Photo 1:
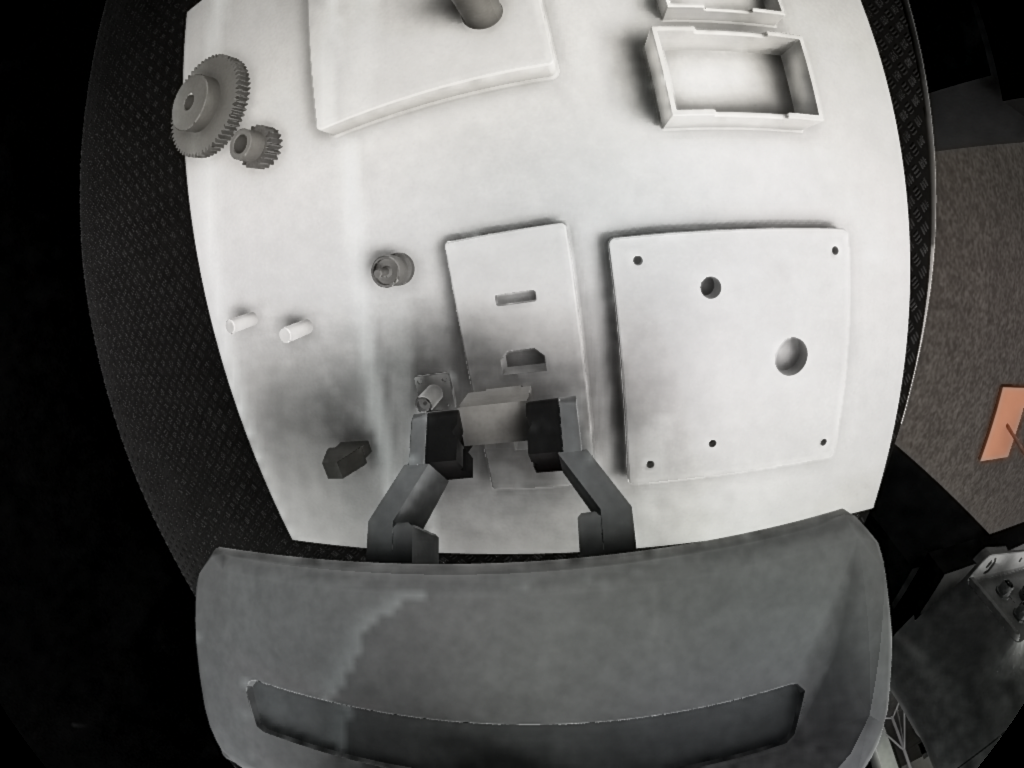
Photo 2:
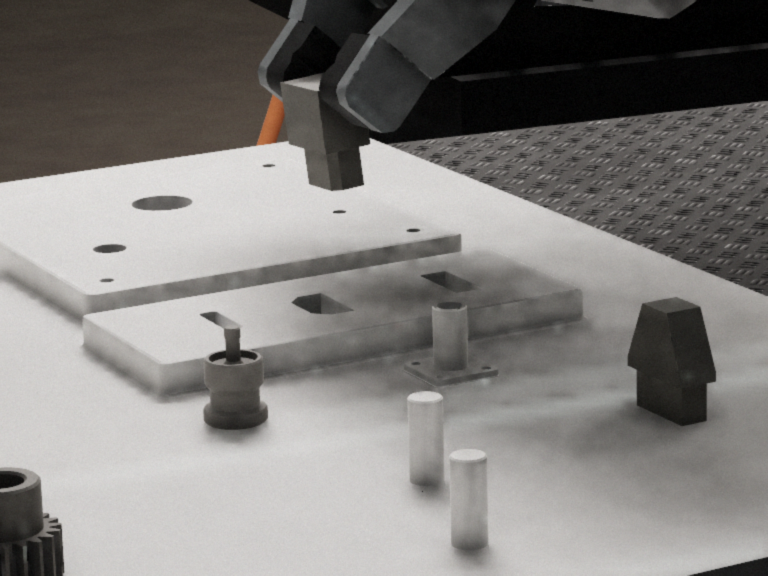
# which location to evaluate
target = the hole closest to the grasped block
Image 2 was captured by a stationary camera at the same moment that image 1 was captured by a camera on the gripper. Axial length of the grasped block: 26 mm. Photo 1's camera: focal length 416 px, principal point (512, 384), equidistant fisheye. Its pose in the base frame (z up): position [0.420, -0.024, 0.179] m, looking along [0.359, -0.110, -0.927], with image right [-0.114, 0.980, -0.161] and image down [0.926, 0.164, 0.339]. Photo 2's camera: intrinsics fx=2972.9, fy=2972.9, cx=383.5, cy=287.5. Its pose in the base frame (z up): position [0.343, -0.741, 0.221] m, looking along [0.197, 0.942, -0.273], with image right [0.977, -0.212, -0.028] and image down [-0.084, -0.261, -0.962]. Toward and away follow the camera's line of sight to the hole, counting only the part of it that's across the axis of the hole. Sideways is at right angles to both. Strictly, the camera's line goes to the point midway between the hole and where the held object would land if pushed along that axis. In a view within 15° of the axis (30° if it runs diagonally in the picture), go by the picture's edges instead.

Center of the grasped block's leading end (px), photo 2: (334, 184)
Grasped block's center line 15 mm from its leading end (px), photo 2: (326, 124)
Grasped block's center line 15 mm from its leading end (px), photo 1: (499, 412)
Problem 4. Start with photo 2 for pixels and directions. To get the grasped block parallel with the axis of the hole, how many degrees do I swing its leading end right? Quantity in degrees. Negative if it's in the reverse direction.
-6
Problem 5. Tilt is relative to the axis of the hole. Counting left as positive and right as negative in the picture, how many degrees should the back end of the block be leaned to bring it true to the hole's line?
-6°
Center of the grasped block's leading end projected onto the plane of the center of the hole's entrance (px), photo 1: (518, 371)
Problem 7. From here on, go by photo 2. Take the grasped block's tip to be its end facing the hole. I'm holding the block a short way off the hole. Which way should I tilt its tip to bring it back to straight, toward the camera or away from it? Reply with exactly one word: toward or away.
away
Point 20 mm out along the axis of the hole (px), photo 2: (317, 226)
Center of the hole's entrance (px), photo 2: (319, 304)
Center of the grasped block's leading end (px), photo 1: (505, 398)
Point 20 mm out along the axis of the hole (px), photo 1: (515, 377)
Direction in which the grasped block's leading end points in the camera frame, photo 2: [0.13, 0.96, 0.25]
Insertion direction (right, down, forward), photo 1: [0.16, -0.34, 0.93]
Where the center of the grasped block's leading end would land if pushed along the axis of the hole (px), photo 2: (338, 304)
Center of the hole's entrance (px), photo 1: (522, 361)
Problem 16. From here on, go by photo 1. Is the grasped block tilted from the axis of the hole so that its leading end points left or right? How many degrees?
1° left
